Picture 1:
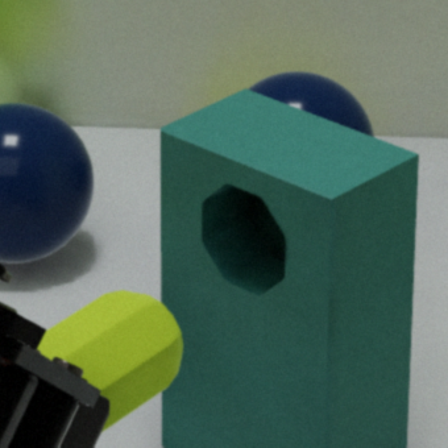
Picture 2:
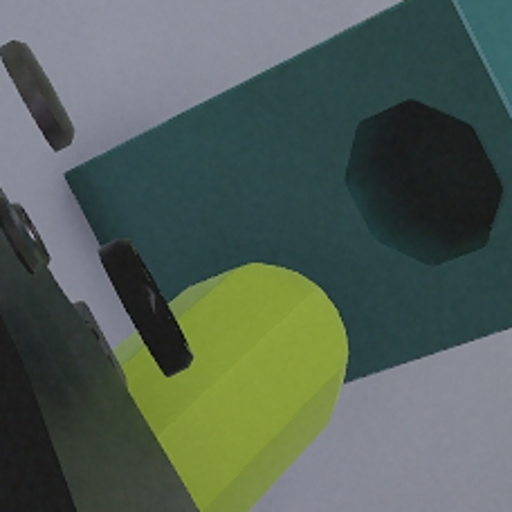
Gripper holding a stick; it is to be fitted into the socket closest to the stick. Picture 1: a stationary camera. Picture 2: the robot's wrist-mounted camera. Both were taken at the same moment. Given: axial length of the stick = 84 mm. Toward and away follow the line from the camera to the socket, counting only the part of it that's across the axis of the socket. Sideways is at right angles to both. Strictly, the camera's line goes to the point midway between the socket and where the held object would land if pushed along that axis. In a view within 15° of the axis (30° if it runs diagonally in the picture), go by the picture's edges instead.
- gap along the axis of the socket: 28.1 mm
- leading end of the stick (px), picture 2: (289, 324)
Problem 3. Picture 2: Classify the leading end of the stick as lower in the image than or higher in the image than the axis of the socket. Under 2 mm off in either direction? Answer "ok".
lower
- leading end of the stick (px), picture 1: (152, 330)
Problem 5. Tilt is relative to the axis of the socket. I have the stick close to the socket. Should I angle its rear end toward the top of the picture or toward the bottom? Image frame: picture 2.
Top
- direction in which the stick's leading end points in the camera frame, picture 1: [0.64, -0.37, 0.68]
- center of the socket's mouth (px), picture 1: (243, 239)
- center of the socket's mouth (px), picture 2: (421, 184)
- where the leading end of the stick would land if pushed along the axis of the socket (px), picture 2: (407, 230)
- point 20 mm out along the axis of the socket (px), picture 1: (165, 279)
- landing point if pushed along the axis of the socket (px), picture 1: (262, 272)
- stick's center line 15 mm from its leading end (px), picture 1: (94, 368)
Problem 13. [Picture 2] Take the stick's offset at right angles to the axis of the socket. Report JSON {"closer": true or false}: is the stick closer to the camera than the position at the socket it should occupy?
{"closer": false}
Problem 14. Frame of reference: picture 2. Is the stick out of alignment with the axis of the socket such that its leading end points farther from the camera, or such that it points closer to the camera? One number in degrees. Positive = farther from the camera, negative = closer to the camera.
-3
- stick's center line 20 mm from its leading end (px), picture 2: (185, 423)
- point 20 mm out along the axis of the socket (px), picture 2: (340, 245)
